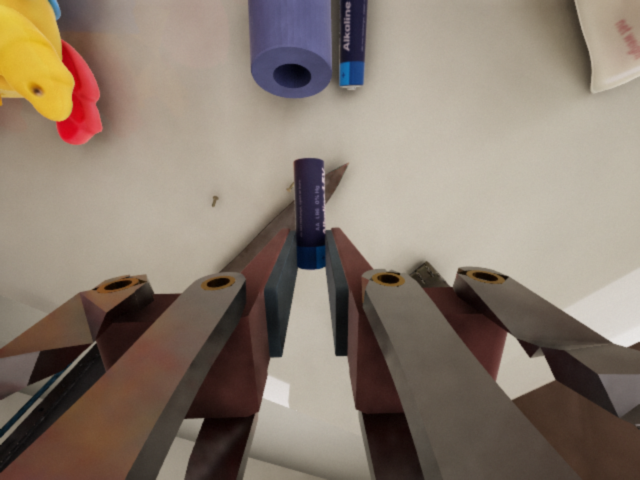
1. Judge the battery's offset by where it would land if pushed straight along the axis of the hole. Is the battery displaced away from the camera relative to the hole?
Yes
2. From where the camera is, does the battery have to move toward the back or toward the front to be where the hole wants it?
front
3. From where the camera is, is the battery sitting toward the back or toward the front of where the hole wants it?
back
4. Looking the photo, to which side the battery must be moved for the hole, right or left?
Left
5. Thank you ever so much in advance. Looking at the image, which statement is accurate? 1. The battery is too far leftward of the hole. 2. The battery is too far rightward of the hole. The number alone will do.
2
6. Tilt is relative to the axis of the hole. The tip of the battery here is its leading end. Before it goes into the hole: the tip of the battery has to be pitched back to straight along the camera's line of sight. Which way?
Away from the lens
